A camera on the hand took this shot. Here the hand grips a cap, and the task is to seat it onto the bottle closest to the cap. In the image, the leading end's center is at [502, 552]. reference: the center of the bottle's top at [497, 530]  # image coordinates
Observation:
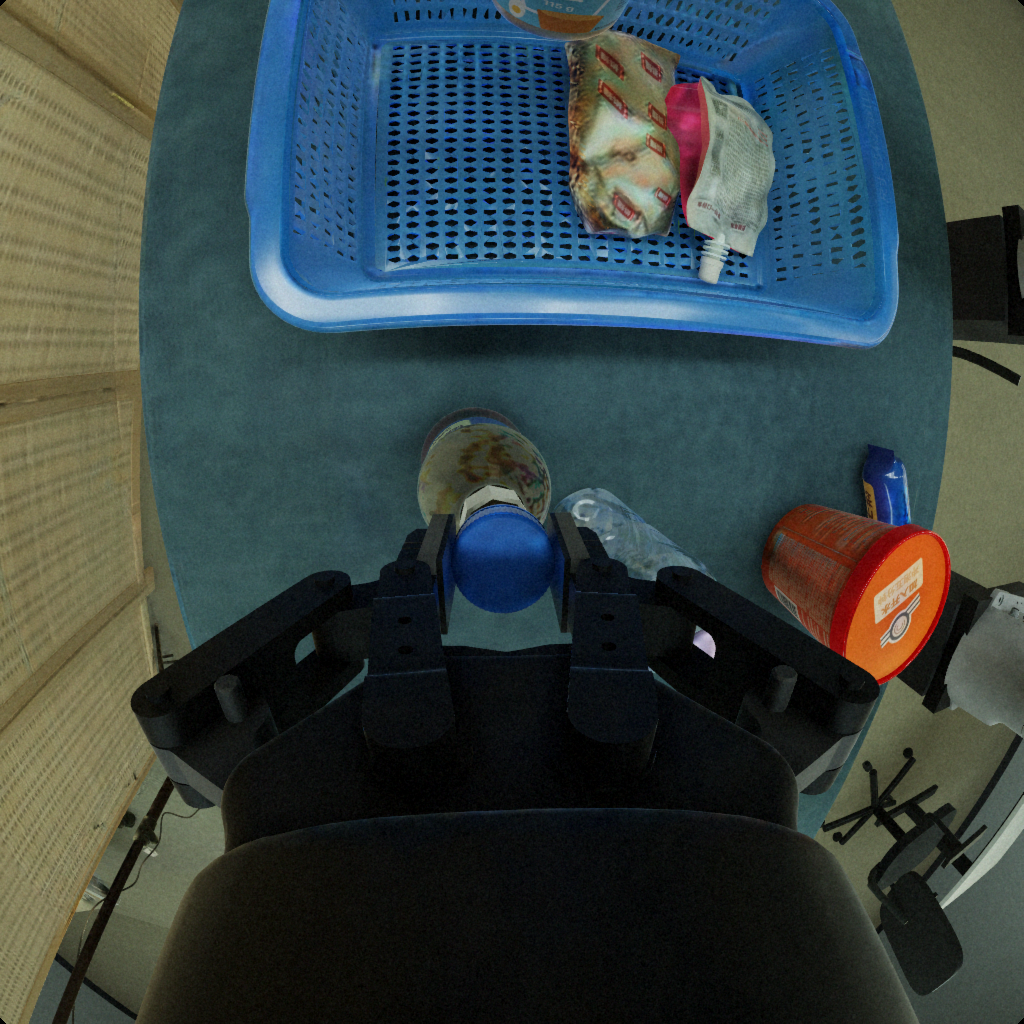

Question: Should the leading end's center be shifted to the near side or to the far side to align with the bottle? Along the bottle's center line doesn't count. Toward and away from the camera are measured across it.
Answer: near side
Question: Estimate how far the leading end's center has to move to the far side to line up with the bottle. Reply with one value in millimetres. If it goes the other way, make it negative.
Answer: -2.7
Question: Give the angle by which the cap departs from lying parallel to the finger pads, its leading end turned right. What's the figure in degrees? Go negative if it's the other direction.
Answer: -0.6
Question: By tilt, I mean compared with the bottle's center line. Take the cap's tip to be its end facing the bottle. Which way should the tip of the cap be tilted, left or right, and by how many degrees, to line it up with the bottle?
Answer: Left, 2.2 degrees
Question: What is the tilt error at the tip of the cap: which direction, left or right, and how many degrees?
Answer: Right, 2.2°
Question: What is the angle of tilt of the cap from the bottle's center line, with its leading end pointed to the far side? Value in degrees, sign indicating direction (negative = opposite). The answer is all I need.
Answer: 10.6
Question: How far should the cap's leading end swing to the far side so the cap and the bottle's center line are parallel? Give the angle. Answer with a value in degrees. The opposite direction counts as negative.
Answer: -10.6
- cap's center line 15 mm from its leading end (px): [503, 562]
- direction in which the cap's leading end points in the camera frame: [-0.04, -0.12, 0.99]
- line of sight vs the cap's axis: 11.4 degrees
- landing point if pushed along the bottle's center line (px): [497, 538]
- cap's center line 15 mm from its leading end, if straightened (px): [508, 570]
